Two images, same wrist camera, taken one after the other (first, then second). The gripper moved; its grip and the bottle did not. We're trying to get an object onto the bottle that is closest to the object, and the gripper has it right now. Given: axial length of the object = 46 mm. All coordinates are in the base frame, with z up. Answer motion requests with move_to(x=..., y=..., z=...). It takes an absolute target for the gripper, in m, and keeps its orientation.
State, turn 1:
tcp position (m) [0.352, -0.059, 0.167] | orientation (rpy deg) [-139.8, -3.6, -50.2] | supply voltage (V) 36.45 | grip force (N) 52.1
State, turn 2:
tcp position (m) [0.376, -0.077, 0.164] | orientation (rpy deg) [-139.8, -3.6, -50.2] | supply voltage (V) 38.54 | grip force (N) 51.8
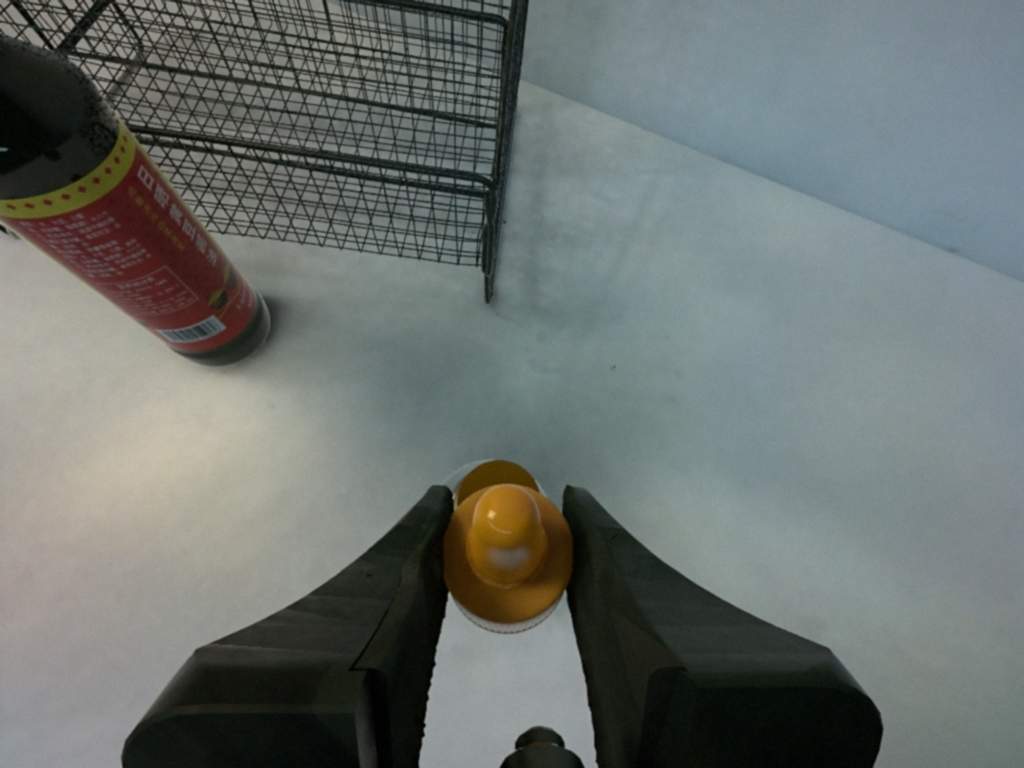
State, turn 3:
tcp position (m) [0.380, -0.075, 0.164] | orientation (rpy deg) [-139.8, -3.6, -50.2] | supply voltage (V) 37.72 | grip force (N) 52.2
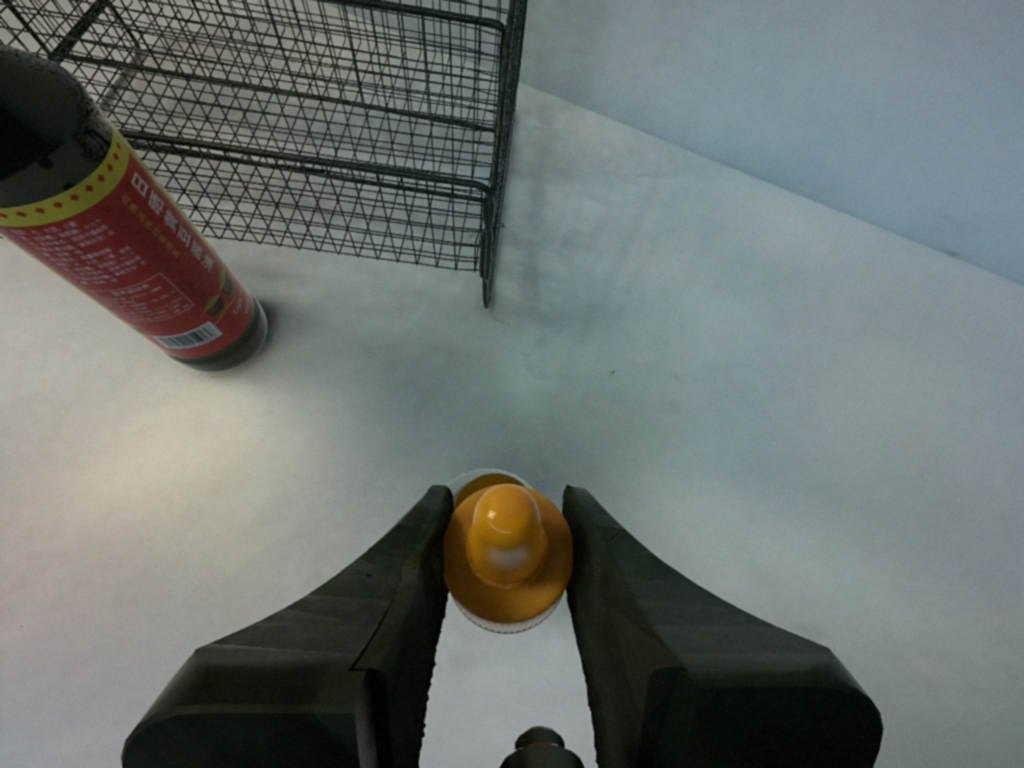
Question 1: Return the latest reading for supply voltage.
37.72 V
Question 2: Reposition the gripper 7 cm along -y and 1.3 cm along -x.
move_to(x=0.367, y=-0.145, z=0.164)
